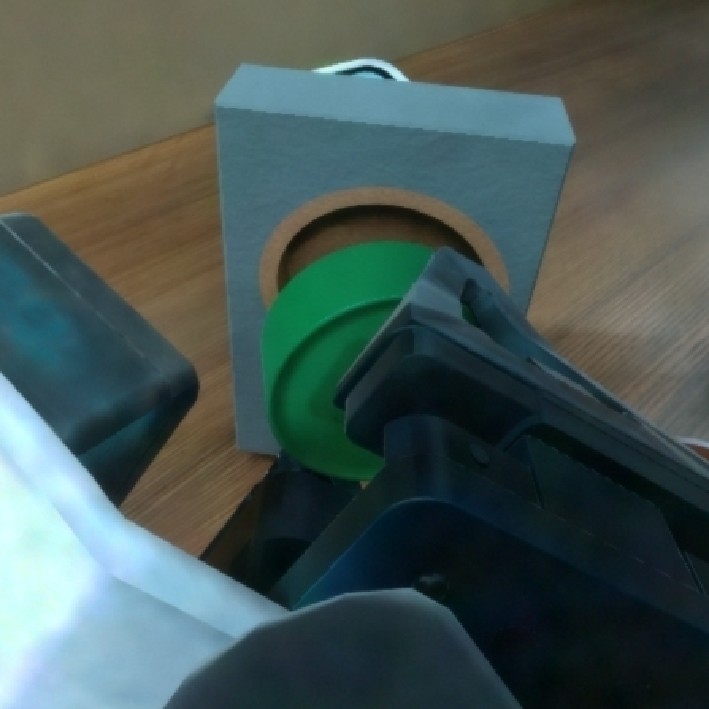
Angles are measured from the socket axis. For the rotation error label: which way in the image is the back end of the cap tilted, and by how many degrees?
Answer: Right, 16°

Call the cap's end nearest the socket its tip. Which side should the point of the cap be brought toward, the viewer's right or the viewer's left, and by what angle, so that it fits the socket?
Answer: The viewer's right, 16°

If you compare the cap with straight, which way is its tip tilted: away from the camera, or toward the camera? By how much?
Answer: Away from the camera, 6 degrees

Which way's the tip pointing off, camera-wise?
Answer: Away from the camera.

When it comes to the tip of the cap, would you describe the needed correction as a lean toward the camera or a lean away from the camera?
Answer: Toward
